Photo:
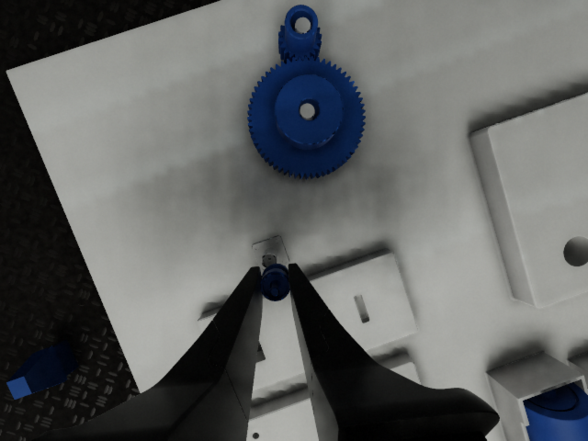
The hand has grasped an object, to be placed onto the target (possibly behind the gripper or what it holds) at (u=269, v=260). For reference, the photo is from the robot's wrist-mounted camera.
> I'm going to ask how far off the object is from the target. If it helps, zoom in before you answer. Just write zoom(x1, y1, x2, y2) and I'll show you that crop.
zoom(220, 230, 320, 330)
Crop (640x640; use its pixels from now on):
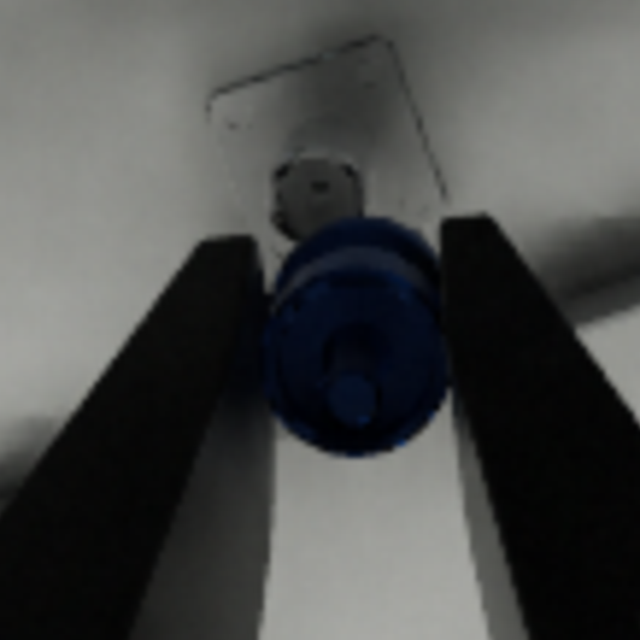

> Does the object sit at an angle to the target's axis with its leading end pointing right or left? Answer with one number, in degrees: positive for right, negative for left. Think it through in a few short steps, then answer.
Leading end at (362, 305)
20 mm back along its center line: (353, 387)
If it were straight, that would be at (351, 397)
The difference has a component of 0.0 px left
At about 15.04 px/mm, that's 0.0 / 15.04 = 0.0 mm
Its rear end leans asin(0.0 / 20) = 0° that way
Answer: 0

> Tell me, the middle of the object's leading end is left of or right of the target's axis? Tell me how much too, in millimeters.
Right, 5.4 mm

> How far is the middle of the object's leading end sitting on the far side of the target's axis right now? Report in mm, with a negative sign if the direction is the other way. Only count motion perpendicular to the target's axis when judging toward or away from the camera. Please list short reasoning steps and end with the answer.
Leading end at (362, 305), target at (315, 197)
Gap along the axis ≈ 0.8 mm
Pushed straight on, it lands at (363, 302)
Its miss has a component of 93.8 px away from the camera
Scale that way ≈ 12.28 px/mm
Offset = 93.8 / 12.28 = 7.6 mm
Answer: 7.6

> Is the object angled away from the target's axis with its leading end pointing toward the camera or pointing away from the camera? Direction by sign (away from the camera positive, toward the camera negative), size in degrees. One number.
2

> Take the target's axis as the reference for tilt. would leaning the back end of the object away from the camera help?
yes

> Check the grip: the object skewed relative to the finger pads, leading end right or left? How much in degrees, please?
Left, 1°
